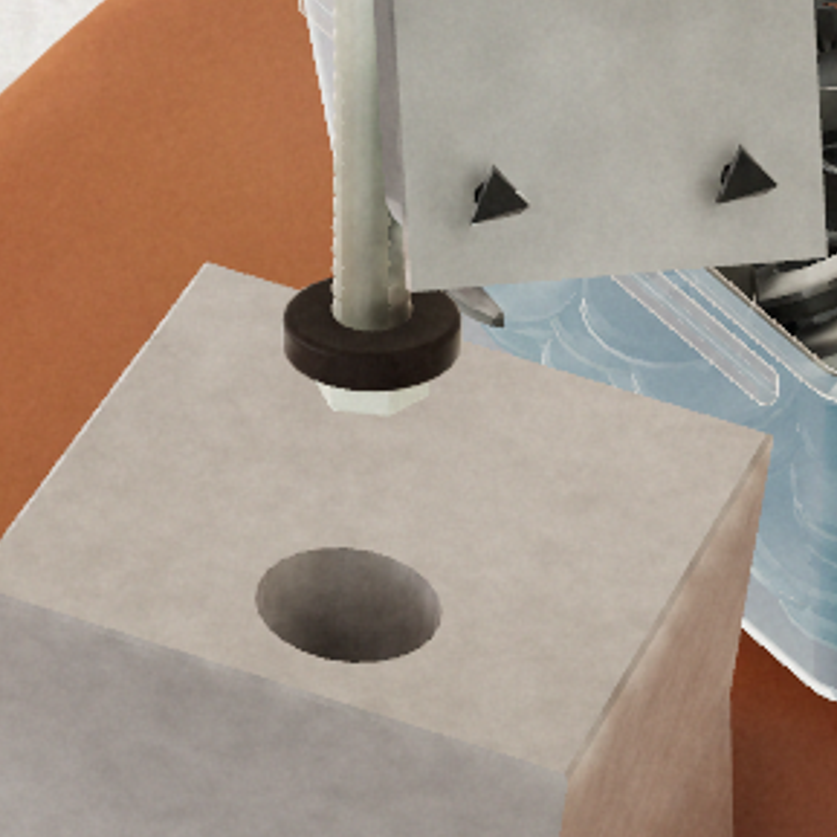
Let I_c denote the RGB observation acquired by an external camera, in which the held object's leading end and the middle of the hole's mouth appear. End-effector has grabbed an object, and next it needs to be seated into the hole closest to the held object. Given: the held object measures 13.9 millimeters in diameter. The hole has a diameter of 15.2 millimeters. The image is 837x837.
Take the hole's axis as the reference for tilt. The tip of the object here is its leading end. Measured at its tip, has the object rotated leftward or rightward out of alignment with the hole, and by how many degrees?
Rightward, 6°
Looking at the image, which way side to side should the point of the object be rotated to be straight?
Left
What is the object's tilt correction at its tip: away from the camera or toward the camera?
The tip needs 6° away from the camera.
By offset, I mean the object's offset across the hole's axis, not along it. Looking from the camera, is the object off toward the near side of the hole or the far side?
Near side
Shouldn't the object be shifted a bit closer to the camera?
No
